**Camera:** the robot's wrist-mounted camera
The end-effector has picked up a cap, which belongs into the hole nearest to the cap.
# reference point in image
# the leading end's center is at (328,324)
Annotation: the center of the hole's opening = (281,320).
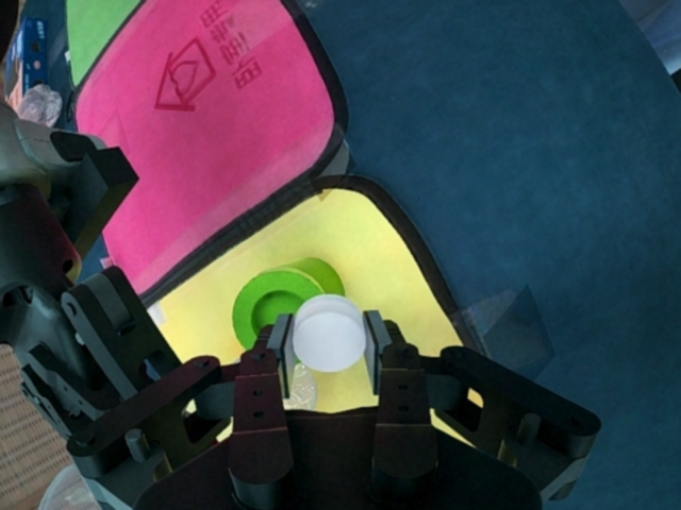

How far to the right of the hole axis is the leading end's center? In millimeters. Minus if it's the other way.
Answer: 24
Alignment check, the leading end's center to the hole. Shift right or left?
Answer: left
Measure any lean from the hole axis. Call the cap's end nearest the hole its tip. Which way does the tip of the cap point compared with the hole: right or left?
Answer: Right
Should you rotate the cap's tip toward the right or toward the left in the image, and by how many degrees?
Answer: Toward the left, 3°
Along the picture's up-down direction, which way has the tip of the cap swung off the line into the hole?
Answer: Upward
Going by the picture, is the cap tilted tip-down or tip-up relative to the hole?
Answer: tip-up
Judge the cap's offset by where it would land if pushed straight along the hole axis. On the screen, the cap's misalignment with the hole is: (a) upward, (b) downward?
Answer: (a) upward
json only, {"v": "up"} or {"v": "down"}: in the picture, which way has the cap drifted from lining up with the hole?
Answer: {"v": "up"}
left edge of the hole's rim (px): (250,320)
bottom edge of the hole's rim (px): (282,349)
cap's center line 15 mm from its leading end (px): (329,342)
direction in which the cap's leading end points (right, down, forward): [-0.05, -0.34, 0.94]
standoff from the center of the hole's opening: 28 mm
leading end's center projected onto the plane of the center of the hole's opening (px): (324,310)
